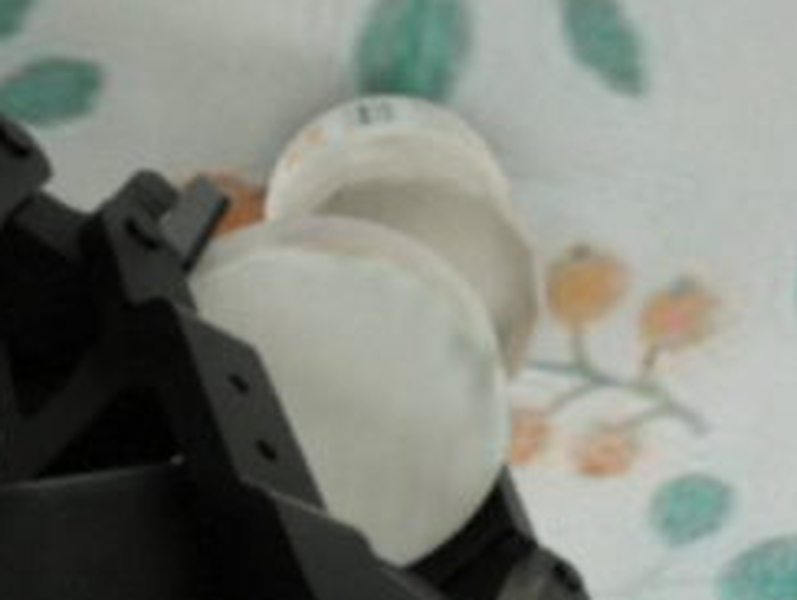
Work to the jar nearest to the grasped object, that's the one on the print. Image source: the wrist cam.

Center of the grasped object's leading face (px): [313, 390]
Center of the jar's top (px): [406, 308]
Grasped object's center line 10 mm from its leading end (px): [313, 425]
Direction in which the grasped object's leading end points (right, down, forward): [0.09, -0.28, 0.96]
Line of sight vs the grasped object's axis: 29°
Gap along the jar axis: 27.2 mm
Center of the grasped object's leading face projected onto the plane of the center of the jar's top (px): [310, 311]
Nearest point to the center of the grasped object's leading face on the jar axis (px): [422, 386]
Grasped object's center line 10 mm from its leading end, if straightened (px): [313, 424]
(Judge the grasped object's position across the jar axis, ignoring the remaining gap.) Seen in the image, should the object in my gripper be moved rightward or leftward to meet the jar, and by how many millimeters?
Rightward, 15.9 mm
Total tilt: 1°
